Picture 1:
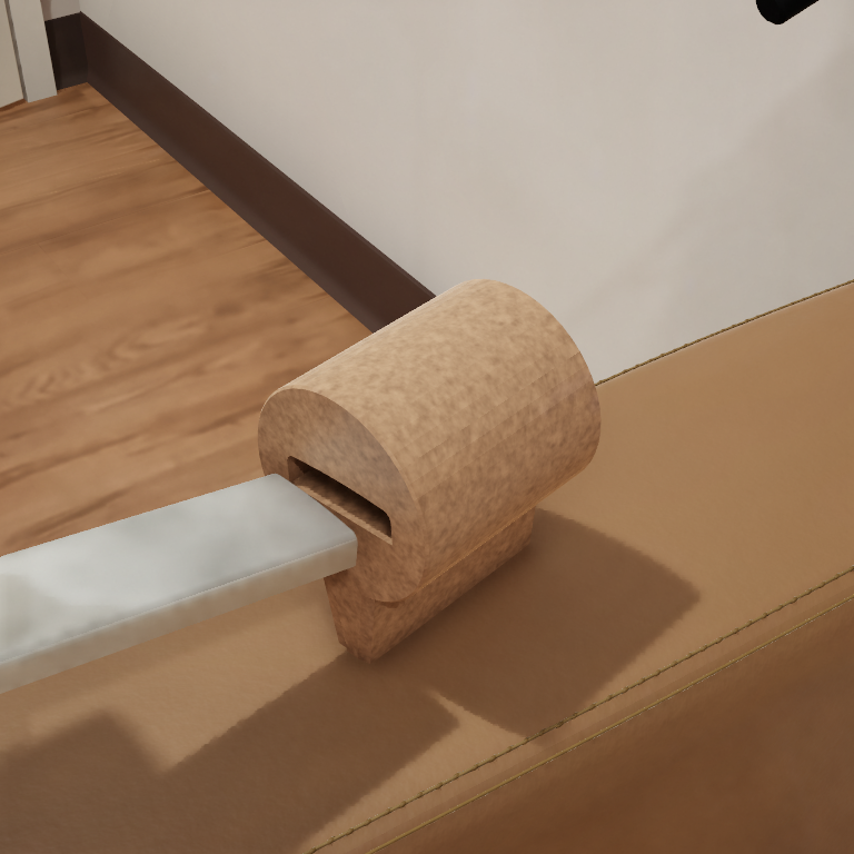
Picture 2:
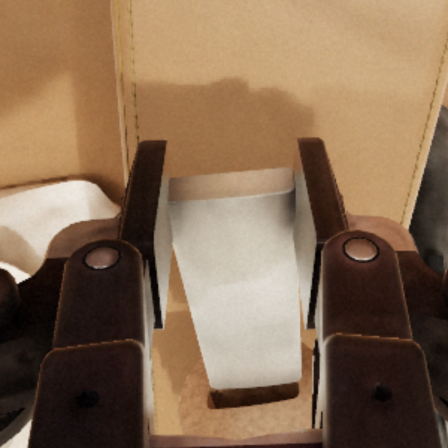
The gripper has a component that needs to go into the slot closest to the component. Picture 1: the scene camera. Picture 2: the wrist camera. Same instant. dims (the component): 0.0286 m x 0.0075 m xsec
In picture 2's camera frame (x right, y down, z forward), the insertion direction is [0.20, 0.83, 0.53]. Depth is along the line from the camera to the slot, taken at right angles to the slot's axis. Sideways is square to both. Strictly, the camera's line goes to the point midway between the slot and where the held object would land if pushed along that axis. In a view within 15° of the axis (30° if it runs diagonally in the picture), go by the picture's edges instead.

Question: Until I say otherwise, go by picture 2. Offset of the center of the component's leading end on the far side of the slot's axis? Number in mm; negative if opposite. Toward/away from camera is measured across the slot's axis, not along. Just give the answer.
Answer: 2.0
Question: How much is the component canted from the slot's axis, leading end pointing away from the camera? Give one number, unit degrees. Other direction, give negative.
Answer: 13
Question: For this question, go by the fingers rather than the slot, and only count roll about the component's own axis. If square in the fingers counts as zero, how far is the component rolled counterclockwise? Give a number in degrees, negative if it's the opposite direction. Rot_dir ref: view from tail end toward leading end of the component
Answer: 1
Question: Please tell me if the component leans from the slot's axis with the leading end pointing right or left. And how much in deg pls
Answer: 4 degrees left
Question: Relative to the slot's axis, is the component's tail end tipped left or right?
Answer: right
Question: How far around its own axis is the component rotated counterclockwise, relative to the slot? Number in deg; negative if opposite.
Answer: 1
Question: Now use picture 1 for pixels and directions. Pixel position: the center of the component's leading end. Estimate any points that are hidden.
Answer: (314, 515)
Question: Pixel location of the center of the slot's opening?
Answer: (338, 497)
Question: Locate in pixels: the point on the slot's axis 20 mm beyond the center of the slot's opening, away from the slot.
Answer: (261, 547)
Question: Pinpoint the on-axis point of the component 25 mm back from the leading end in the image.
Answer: (206, 550)
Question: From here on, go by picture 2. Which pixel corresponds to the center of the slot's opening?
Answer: (252, 393)
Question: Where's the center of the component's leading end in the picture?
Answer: (255, 376)
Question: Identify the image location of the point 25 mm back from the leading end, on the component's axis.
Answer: (249, 336)
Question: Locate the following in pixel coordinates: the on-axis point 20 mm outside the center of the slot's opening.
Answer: (239, 352)
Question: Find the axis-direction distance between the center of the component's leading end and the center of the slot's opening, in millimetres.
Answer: 4.8
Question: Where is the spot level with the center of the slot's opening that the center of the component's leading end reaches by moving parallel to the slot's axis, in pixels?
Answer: (258, 385)
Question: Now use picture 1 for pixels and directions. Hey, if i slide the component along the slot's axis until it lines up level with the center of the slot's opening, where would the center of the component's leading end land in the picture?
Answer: (332, 503)
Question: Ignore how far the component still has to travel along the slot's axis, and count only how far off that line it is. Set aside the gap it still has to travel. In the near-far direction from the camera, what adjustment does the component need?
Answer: Move it nearer the camera.
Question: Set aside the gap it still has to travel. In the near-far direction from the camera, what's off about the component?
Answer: It's too far from the camera.
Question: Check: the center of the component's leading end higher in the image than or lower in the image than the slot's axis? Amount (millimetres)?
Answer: 0.4 mm lower
